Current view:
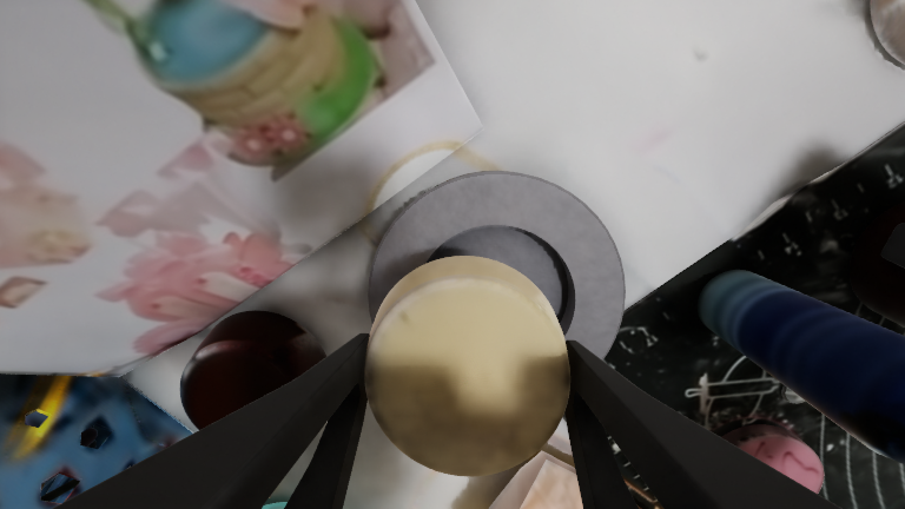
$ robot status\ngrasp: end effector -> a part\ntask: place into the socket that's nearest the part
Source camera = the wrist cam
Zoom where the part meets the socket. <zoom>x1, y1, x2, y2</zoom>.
<zoom>310, 130, 680, 500</zoom>
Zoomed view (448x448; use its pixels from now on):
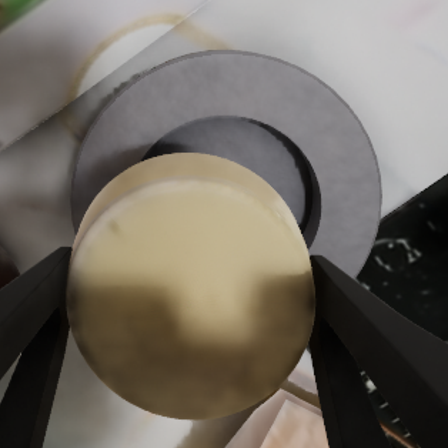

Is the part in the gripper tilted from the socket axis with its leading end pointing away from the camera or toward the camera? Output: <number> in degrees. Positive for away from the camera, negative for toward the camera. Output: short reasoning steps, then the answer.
Leading end at (188, 266)
20 mm back along its center line: (188, 291)
If it were straight, that would be at (188, 306)
The difference has a component of 13.4 px toward the camera
At about 3.75 px/mm, that's 13.4 / 3.75 = 3.6 mm
Its rear end leans asin(3.6 / 20) = 10° that way, so its leading end points away from the camera
=> +10

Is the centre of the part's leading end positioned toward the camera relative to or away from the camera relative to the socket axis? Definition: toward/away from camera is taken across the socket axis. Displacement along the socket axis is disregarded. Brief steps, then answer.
Leading end at (188, 266), socket at (223, 209)
Gap along the axis ≈ 34.2 mm
Pushed straight in, it lands at (189, 220)
Its miss has a component of 8.6 px away from the camera
Scale that way ≈ 2.66 px/mm
Offset = 8.6 / 2.66 = 3.2 mm
=> away
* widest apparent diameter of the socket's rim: 193 px
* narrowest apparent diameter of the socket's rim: 178 px
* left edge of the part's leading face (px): (74, 274)
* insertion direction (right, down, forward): [0.04, -0.23, 0.97]
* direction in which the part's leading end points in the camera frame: [0.04, -0.05, 1.00]
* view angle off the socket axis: 21°
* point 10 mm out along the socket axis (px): (226, 220)
